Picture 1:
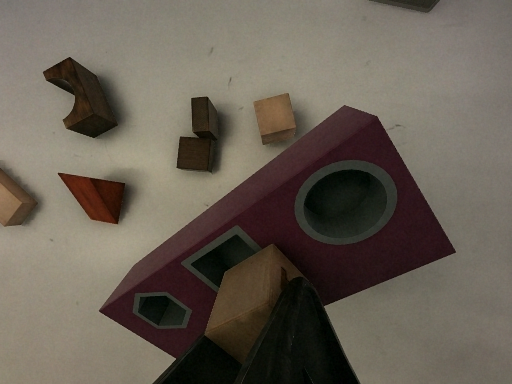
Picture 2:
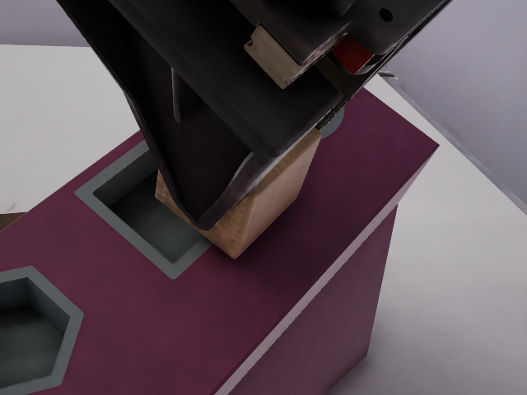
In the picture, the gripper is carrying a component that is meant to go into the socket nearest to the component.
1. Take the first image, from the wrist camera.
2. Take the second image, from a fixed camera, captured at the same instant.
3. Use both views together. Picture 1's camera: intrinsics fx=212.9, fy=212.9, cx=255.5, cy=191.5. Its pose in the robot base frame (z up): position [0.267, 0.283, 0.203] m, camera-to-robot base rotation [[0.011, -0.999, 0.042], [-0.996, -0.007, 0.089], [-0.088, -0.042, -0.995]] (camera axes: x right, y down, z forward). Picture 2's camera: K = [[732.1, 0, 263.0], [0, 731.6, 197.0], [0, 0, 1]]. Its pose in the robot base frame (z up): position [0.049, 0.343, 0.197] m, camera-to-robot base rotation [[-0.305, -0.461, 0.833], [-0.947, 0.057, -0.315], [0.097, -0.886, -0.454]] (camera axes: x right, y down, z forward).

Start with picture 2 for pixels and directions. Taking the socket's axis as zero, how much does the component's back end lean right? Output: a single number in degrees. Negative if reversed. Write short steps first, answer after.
Leading end at (227, 197)
10 mm back along its center line: (232, 177)
If it were straight, that would be at (234, 178)
The difference has a component of 1.8 px left
At about 3.57 px/mm, that's 1.8 / 3.57 = 0.5 mm
Its back end leans asin(0.5 / 10) = 3° that way, so its leading end points right
Final answer: -3
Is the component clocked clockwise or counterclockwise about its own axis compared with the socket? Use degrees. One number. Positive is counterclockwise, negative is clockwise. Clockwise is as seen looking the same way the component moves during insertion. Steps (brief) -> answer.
Across its leading end, its midline runs from (188, 168) to (267, 228)
Matched to the socket, that would run from (189, 167) to (267, 228)
So it's rolled about 1° counterclockwise
Final answer: 1
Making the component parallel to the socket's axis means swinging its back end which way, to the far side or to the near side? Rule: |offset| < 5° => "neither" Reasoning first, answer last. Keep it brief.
If it were straight, the component would be seen about 35° from end-on
It's seen about 36° from end-on
Its back end leans 36 - 35 = 1° to the far side, so its leading end points to the near side
Final answer: neither
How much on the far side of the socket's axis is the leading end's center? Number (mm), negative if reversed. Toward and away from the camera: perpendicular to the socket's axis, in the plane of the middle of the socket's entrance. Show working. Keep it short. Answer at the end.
Picture 2: leading end at (227, 197), socket at (170, 196)
Picture 1: leading end at (267, 277), socket at (234, 269)
Let g be the gap along the axis, d the offset away from picture 2's camera, and s the offset to the right in picture 2
s ≈ 15.9 mm
In picture 2 it looks 3.5 mm out along the axis: 0.56 g + 0.83 d - 0.06 s = 3.5
In picture 1 it looks 0.5 mm out along the axis: 0.75 g - 0.65 d + 0.12 s = 0.5
Solving: g = 1.8 mm, d = 4.2 mm
Final answer: 4.2
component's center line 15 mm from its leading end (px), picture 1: (265, 306)
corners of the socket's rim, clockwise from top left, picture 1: (189, 264), (236, 233), (279, 275), (232, 299)
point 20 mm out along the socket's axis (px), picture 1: (226, 308)
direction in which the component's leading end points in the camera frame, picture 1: [0.12, -0.42, 0.90]
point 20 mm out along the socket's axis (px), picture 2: (180, 155)
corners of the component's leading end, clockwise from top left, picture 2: (153, 197), (220, 140), (297, 197), (234, 261)
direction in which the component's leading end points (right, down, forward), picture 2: [-0.19, 0.57, 0.80]
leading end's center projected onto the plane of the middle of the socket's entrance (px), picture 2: (226, 200)
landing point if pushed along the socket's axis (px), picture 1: (268, 275)
